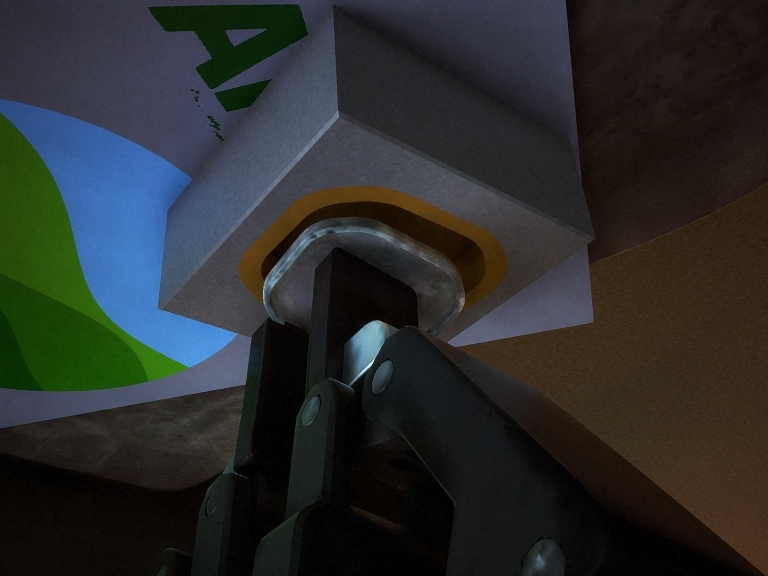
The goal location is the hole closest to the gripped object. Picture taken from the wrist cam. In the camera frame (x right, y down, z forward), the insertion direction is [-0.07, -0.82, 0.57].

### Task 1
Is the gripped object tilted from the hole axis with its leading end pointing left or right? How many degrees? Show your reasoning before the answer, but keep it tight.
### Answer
Leading end at (364, 289)
10 mm back along its center line: (367, 323)
If it were straight, that would be at (367, 329)
The difference has a component of 1.2 px right
At about 4.93 px/mm, that's 1.2 / 4.93 = 0.2 mm
Its tail end leans asin(0.2 / 10) = 1° that way, so its leading end points left
Final answer: left, 1°

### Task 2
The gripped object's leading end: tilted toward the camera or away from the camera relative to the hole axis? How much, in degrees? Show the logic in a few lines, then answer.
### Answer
Leading end at (364, 289)
10 mm back along its center line: (367, 323)
If it were straight, that would be at (367, 329)
The difference has a component of 5.4 px toward the camera
At about 2.64 px/mm, that's 5.4 / 2.64 = 2.0 mm
Its tail end leans asin(2.0 / 10) = 12° that way, so its leading end points away from the camera
Final answer: away, 12°

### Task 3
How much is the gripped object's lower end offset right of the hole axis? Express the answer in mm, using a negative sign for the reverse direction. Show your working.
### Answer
Leading end at (364, 289), hole at (375, 272)
Gap along the axis ≈ 4.5 mm
Pushed straight in, it lands at (363, 272)
Its miss has a component of 11.9 px left
Scale that way ≈ 4.68 px/mm
Offset = 11.9 / 4.68 = 2.5 mm
Final answer: -2.5
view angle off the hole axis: 54°
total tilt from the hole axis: 12°
